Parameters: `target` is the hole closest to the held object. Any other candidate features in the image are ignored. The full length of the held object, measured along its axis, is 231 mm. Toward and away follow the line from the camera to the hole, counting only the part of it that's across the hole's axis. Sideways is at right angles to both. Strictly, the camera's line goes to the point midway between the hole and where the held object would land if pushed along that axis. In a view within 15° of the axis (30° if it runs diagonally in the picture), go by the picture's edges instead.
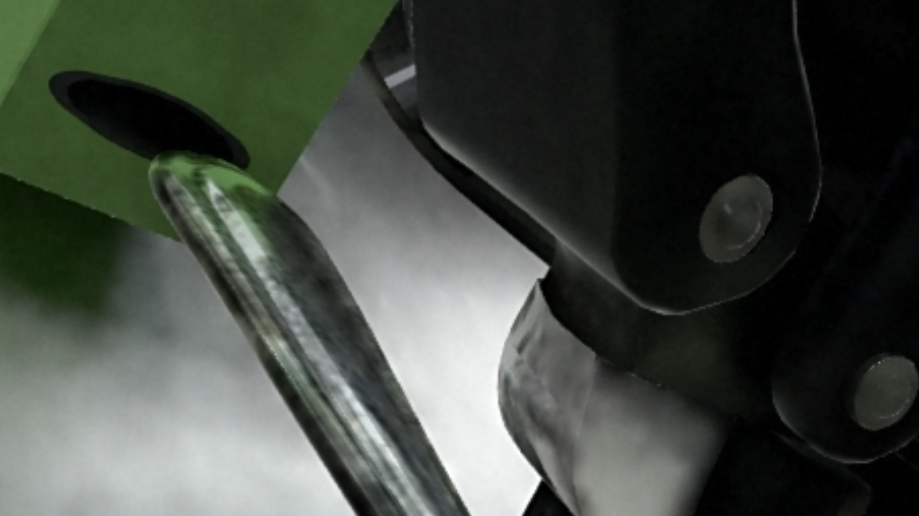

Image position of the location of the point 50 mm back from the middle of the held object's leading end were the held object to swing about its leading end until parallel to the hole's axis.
(377, 415)

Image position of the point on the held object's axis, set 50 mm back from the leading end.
(368, 440)

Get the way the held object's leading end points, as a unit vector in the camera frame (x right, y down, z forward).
[-0.35, -0.57, 0.74]

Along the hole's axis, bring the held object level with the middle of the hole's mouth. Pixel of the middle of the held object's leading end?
(168, 102)

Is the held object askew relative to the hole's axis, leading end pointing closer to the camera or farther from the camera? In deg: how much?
closer, 2.3 deg

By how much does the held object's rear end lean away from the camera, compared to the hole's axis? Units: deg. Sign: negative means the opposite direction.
2.3

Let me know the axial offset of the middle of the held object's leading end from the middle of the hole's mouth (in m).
0.016 m

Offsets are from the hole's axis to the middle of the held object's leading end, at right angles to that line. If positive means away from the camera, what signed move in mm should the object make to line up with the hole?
+1 mm

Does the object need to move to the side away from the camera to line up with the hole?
Yes

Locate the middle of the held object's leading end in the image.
(210, 165)

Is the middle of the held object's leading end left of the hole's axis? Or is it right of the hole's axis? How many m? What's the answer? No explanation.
right, 0.003 m

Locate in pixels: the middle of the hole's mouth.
(152, 124)
